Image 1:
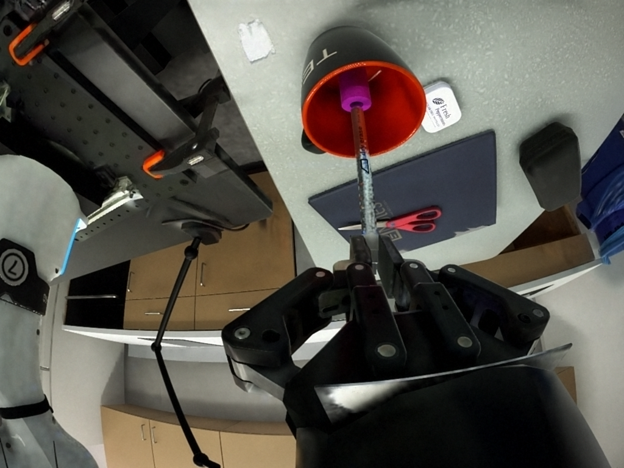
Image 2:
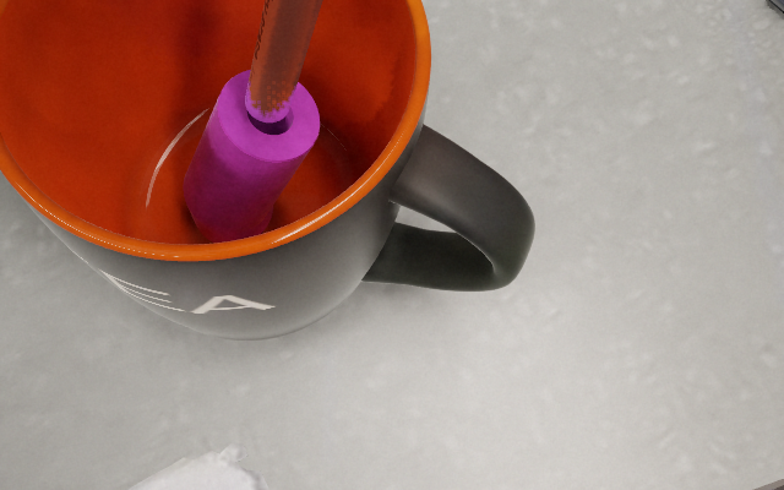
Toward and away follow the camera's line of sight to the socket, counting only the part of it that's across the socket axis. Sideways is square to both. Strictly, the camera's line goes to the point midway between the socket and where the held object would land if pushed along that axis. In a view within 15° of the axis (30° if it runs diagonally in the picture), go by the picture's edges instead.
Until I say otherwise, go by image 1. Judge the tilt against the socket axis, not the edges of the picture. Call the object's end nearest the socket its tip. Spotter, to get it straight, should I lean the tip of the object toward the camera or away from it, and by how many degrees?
Toward the camera, 8.4°

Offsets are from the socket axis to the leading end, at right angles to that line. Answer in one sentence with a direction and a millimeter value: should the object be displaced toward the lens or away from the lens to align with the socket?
It should be displaced 2.5 mm away from the lens.

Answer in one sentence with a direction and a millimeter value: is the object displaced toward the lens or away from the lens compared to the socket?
It is displaced 2.5 mm toward the lens.

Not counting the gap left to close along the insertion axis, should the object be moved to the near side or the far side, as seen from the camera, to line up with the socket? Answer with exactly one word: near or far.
far
